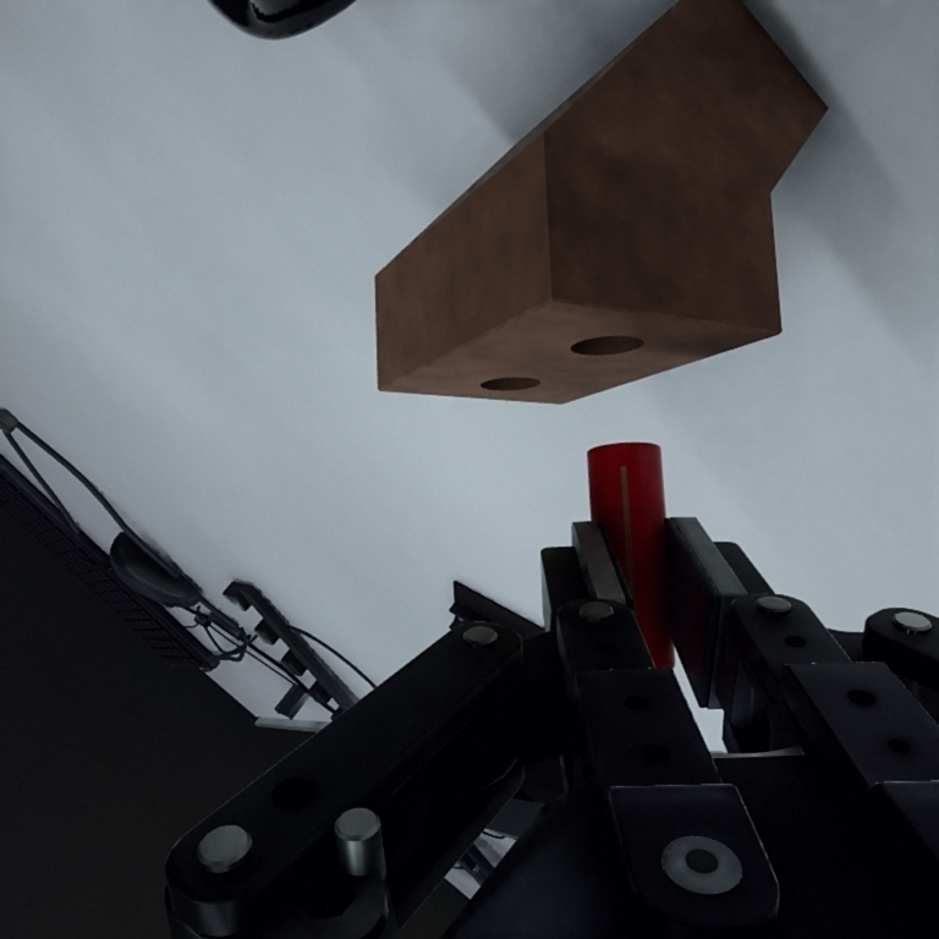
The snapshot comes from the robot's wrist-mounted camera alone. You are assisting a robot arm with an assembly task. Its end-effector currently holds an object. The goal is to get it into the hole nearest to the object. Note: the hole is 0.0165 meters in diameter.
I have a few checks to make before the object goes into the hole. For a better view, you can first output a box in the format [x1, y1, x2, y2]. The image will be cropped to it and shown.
[350, 120, 870, 640]
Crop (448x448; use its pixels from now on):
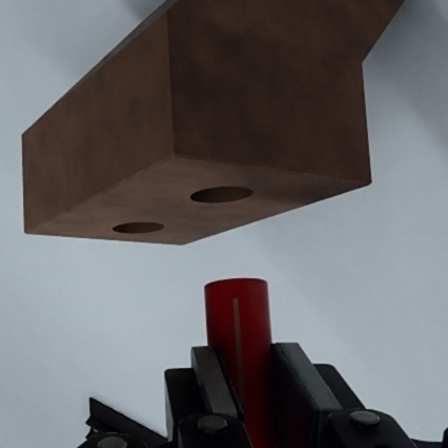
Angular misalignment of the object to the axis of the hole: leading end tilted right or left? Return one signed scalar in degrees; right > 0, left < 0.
0
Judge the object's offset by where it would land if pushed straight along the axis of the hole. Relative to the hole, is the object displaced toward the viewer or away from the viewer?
Toward the viewer
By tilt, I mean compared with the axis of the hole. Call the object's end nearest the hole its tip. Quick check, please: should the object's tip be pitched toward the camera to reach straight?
Yes
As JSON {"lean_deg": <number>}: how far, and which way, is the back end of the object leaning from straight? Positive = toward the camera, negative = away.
{"lean_deg": 3}
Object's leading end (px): (235, 284)
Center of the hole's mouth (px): (221, 195)
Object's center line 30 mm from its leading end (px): (243, 407)
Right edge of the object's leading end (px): (267, 281)
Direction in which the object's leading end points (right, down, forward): [-0.03, -0.98, 0.17]
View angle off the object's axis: 79°
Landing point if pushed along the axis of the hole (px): (229, 183)
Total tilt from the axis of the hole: 3°
